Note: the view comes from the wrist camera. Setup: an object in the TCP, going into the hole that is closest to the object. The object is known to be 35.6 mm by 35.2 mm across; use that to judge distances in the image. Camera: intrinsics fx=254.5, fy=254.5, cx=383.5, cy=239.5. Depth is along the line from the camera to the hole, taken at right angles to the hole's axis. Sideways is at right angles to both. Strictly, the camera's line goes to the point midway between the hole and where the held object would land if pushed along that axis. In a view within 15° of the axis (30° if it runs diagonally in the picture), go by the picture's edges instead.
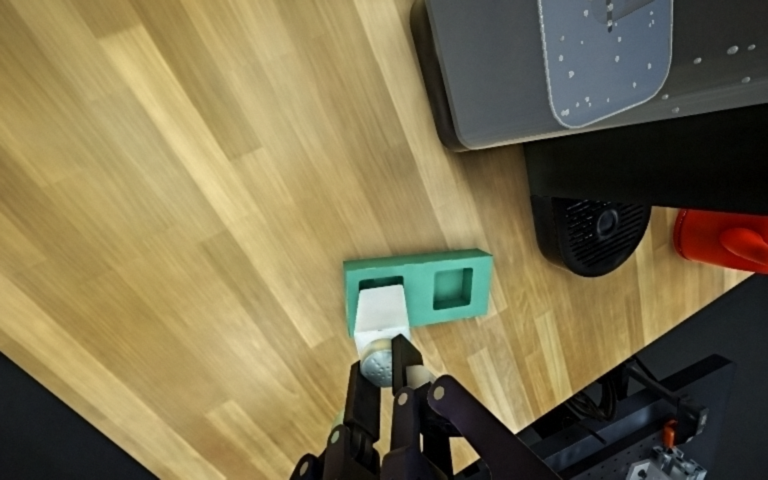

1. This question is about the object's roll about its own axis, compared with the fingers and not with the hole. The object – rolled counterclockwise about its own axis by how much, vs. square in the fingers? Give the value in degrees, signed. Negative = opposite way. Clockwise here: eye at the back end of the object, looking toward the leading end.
-31

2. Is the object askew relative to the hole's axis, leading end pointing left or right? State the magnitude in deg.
right, 16 deg

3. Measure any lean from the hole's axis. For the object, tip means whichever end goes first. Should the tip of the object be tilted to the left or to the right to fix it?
The tip should be tilted to the left.

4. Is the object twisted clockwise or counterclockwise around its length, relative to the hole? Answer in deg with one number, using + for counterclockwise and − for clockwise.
9

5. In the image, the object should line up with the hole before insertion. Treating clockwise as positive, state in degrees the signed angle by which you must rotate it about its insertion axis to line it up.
+9°

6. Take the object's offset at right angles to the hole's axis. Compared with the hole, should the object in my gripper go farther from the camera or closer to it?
It should go closer to the camera.

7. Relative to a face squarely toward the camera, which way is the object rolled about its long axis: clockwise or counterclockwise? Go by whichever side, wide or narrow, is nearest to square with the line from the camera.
counterclockwise
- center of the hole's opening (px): [381, 298]
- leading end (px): [384, 303]
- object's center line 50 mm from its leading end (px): [385, 350]
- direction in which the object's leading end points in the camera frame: [-0.01, -0.37, 0.93]
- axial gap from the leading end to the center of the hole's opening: 6 mm
